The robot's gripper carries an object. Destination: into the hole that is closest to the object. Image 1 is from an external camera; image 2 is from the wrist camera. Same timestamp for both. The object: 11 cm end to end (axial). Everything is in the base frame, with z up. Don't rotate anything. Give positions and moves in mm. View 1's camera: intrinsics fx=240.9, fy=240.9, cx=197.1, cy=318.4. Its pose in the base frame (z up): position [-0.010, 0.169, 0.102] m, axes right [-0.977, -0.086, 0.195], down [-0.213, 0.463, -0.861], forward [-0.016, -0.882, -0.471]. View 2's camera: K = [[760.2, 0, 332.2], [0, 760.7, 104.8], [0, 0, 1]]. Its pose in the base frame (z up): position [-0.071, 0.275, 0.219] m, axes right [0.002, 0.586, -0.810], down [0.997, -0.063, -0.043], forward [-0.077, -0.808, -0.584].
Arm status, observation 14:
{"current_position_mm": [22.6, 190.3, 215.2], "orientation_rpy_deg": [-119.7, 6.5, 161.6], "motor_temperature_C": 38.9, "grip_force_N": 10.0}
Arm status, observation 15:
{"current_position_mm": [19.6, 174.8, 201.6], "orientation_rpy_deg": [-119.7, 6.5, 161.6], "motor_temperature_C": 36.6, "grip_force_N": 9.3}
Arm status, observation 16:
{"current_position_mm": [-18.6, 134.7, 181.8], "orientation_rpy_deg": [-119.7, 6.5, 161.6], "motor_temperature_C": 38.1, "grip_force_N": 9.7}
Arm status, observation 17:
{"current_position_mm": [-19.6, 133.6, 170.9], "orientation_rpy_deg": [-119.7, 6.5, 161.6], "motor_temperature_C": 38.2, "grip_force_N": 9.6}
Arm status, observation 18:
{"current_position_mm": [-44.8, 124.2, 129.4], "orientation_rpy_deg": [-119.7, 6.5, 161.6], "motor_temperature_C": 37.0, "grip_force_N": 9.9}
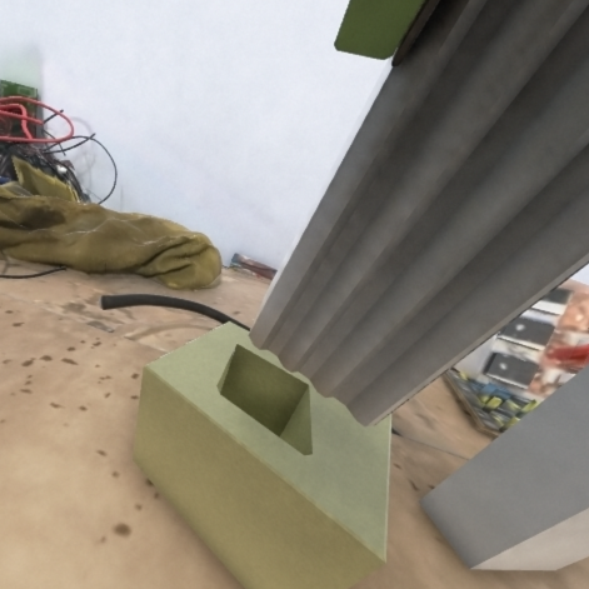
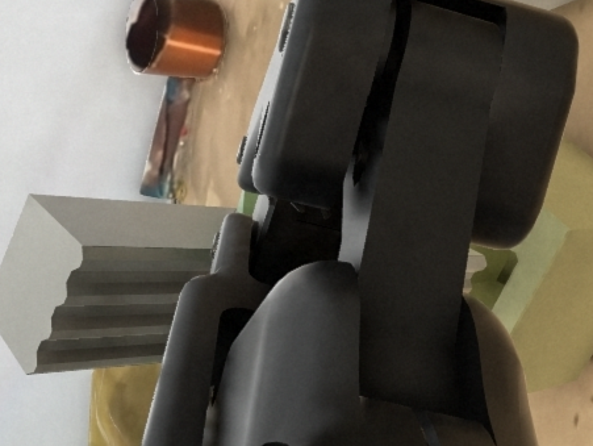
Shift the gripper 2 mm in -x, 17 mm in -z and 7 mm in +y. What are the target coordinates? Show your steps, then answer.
Now at [-44.8, 124.2, 129.4]
Move by [-2.0, 7.0, -17.0]
x: -44.8 - 2.0 = -46.8
y: 124.2 + 7.0 = 131.2
z: 129.4 - 17.0 = 112.4
=> [-46.8, 131.2, 112.4]
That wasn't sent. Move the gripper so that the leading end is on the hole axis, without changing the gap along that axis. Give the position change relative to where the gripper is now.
[1.5, -7.2, 0.0]
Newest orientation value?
[-119.7, 6.5, 161.6]
